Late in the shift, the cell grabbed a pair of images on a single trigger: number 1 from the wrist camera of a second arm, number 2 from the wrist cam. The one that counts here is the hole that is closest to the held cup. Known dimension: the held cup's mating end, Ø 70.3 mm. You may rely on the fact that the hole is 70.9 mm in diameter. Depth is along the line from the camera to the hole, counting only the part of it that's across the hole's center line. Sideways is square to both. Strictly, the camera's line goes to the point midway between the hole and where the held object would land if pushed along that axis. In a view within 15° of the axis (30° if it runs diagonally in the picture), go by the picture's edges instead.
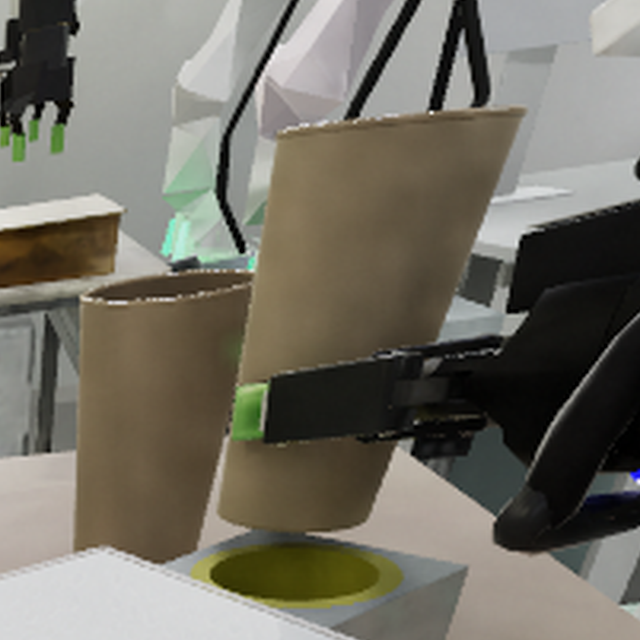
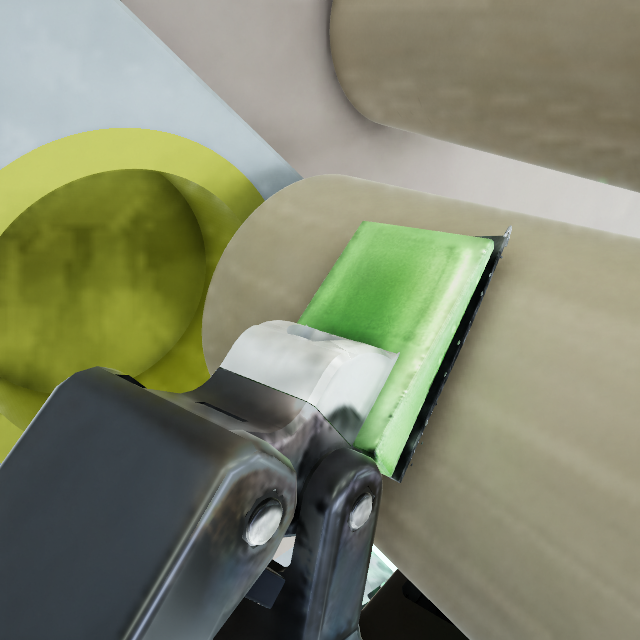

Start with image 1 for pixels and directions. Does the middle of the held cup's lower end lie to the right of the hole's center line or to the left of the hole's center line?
Left

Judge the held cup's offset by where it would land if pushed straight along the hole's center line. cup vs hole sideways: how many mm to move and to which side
6.4 mm, right

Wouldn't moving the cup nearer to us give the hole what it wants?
Yes

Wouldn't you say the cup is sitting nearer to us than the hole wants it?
No

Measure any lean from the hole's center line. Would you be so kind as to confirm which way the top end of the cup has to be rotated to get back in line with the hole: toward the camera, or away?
Toward

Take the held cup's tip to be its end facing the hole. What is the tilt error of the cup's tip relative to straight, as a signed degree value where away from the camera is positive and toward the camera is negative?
-6°

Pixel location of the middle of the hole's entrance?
(292, 573)

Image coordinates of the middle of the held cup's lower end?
(289, 518)

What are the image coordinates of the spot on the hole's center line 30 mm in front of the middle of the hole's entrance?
(306, 509)

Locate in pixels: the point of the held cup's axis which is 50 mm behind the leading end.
(318, 409)

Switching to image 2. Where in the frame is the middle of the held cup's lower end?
(306, 299)

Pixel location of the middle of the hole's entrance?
(136, 319)

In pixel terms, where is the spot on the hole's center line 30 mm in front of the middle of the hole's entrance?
(192, 368)

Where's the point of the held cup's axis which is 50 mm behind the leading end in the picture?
(462, 382)

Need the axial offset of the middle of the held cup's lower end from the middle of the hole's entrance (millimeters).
13.2 mm

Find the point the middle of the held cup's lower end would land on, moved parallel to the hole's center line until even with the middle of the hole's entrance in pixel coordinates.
(278, 284)

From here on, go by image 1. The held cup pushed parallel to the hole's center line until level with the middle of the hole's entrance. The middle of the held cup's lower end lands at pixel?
(283, 545)

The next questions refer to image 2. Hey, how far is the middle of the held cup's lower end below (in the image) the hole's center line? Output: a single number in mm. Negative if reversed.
-27.8

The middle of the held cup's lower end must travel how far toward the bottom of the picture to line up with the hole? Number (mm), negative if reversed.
+27.8
